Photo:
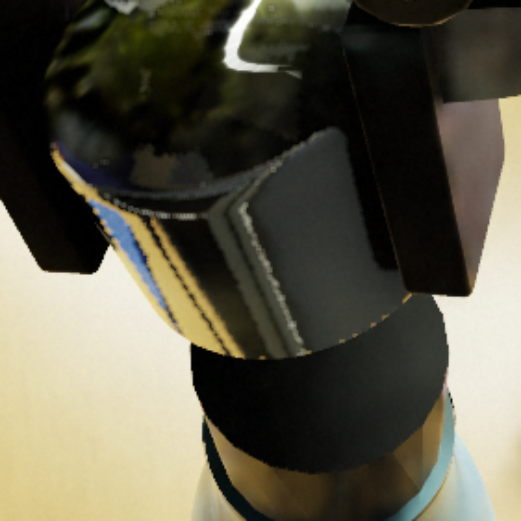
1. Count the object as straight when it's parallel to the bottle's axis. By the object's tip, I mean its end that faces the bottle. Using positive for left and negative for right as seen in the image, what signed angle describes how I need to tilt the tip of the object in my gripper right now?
12°
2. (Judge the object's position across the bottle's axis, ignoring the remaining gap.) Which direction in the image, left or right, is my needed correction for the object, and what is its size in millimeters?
Right, 1.2 mm
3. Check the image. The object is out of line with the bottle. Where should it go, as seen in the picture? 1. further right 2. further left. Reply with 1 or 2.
1
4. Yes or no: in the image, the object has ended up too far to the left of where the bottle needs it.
Yes
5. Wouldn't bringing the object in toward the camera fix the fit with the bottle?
Yes
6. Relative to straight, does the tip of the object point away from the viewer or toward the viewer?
toward
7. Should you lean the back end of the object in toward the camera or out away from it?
toward
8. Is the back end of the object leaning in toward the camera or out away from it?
away
